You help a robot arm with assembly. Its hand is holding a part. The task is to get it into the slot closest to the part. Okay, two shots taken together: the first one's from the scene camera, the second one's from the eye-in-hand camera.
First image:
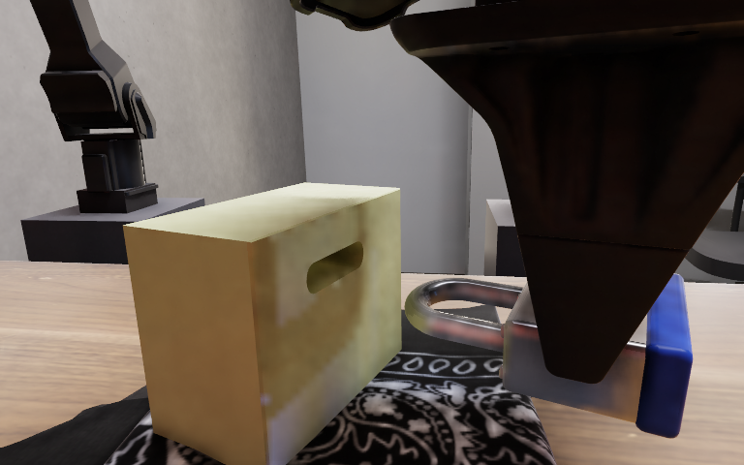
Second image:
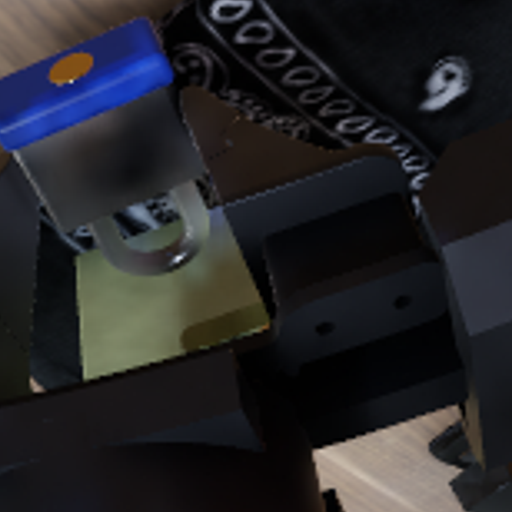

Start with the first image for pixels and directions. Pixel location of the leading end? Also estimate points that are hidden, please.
(408, 297)

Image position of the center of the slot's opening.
(337, 265)

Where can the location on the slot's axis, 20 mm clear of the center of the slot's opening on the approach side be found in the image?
(399, 274)

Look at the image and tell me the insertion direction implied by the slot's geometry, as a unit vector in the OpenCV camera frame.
[-0.88, -0.09, 0.46]

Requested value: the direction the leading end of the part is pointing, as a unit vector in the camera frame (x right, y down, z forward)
[-0.88, -0.11, 0.47]

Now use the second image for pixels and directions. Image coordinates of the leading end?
(172, 267)

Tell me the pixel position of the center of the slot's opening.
(233, 323)

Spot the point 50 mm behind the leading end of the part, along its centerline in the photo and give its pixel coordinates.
(104, 134)

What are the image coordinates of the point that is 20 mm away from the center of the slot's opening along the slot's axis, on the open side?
(211, 280)

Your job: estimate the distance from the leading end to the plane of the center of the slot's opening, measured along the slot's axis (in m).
0.0185 m

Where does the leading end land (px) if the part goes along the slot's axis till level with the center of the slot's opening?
(194, 307)

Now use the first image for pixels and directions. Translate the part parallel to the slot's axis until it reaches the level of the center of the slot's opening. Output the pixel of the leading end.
(355, 288)

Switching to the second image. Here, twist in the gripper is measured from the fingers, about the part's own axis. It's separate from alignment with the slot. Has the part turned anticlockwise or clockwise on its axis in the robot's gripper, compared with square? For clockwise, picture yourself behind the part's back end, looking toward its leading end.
Anticlockwise

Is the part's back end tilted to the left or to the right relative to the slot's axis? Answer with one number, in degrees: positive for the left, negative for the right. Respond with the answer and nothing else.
-1

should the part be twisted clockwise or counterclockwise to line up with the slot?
clockwise

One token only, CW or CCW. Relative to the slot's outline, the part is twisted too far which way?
CCW

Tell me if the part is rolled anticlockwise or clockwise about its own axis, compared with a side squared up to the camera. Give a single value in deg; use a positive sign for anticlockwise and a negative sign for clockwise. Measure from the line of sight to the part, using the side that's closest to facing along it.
-6

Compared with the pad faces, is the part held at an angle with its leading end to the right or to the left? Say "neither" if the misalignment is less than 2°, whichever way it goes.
neither

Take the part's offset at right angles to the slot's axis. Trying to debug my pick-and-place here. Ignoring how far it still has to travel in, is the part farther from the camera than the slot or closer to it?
Farther

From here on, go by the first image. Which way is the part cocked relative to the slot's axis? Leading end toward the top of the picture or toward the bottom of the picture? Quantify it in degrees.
Up, 1°

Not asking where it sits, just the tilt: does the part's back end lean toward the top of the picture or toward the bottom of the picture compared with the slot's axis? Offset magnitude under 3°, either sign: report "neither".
neither
